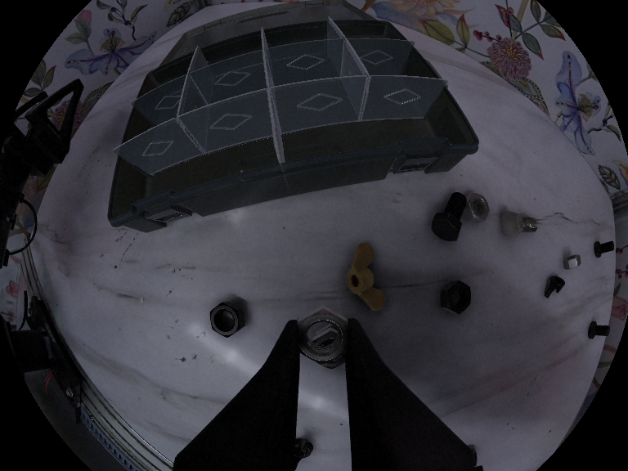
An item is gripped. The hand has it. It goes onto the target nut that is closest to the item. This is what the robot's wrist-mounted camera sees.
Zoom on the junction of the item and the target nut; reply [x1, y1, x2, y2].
[220, 220, 410, 410]
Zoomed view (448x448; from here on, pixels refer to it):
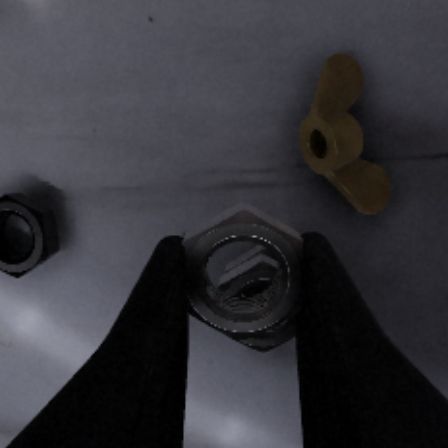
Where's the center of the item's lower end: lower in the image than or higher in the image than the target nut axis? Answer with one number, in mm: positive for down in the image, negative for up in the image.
-19.1
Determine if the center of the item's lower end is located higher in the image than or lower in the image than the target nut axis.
Higher
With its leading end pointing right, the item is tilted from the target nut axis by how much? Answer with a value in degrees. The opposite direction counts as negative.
-1
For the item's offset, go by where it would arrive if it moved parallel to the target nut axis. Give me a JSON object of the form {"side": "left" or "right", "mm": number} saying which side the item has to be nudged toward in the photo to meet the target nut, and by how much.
{"side": "right", "mm": 5.5}
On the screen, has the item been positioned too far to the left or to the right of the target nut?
It has been positioned too far to the left.
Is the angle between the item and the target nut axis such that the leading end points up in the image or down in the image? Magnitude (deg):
Up, 3°
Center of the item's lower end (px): x=242, y=263
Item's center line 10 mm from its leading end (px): x=243, y=276
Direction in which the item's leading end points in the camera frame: [0.02, 0.16, 0.99]
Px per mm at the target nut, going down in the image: 3.5
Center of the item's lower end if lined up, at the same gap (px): x=268, y=346
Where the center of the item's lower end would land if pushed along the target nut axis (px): x=241, y=240
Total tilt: 3°
